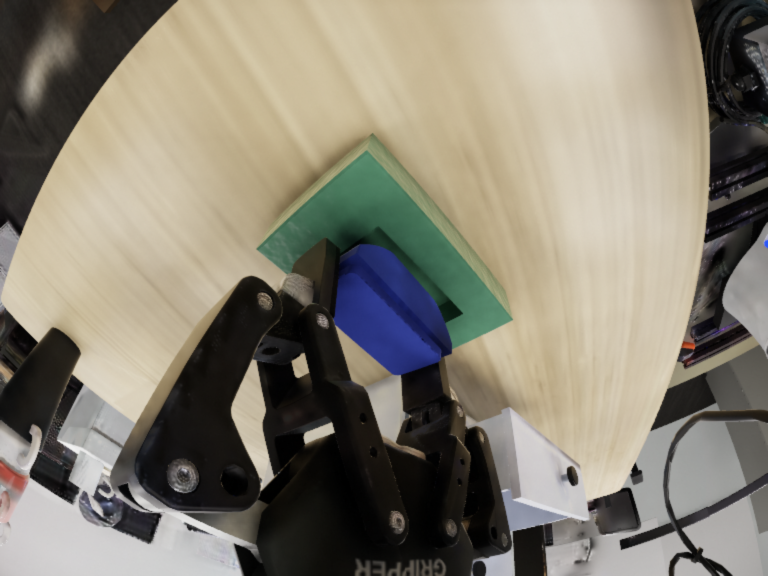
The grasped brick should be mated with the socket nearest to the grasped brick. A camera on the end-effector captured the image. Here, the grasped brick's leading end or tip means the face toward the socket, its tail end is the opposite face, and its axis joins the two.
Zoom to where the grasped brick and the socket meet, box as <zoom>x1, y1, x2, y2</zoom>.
<zoom>270, 120, 520, 370</zoom>
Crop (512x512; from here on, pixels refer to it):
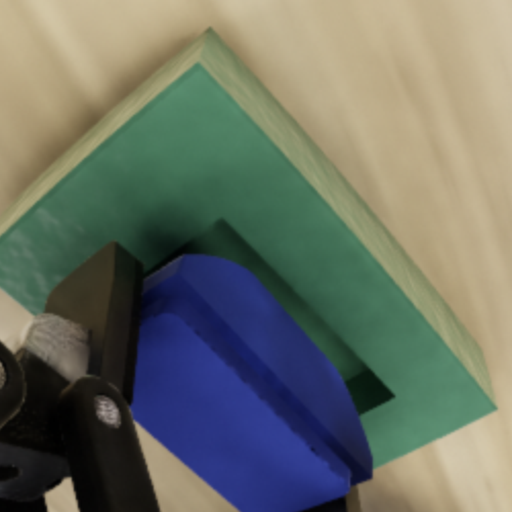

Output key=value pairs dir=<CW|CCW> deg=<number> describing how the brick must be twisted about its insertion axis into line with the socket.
dir=CCW deg=2

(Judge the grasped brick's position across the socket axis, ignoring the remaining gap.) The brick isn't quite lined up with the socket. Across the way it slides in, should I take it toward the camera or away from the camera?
away

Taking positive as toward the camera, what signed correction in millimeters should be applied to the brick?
-3 mm

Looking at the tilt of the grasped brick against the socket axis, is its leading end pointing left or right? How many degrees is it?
5 deg right

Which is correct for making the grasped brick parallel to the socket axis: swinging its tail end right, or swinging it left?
right

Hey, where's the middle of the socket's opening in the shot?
(261, 349)

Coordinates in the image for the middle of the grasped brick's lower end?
(237, 352)

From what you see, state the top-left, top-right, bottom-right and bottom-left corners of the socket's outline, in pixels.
(111, 297), (222, 216), (396, 396), (290, 449)

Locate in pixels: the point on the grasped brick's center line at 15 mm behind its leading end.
(227, 400)

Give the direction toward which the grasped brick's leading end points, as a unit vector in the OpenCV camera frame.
[0.15, -0.65, 0.74]

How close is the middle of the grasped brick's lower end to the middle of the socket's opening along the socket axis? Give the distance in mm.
5 mm

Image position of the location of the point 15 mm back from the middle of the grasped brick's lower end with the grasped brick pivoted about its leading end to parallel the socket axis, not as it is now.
(233, 401)

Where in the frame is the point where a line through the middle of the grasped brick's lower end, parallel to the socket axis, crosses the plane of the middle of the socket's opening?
(238, 338)

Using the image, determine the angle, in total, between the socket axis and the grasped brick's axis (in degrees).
5
